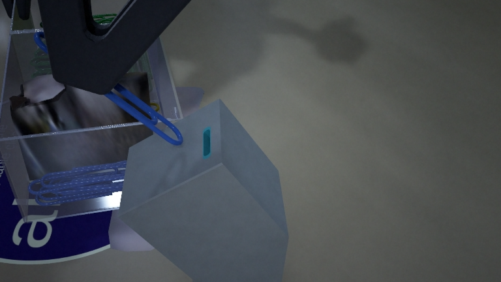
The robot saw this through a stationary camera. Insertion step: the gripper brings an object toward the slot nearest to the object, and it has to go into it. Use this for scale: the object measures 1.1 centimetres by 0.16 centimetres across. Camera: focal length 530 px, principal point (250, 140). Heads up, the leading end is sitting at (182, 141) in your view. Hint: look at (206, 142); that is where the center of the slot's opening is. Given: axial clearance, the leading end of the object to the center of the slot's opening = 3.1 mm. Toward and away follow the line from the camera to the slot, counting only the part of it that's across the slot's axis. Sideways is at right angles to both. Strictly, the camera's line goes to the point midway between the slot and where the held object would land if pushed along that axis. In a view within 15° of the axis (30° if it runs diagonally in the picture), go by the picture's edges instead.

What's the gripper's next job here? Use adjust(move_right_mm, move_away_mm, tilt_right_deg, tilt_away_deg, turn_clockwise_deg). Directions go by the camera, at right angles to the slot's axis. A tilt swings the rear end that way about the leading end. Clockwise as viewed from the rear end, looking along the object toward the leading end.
adjust(5.2, -4.6, 10, -12, 9)
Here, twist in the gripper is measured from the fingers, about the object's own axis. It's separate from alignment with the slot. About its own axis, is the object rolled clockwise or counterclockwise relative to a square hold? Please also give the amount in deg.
Clockwise, 6°
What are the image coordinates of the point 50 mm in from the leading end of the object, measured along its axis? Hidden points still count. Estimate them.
(36, 33)
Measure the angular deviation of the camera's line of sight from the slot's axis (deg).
58°
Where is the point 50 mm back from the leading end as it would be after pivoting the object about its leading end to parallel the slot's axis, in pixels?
(63, 13)
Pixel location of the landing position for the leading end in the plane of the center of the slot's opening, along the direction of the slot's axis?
(188, 148)
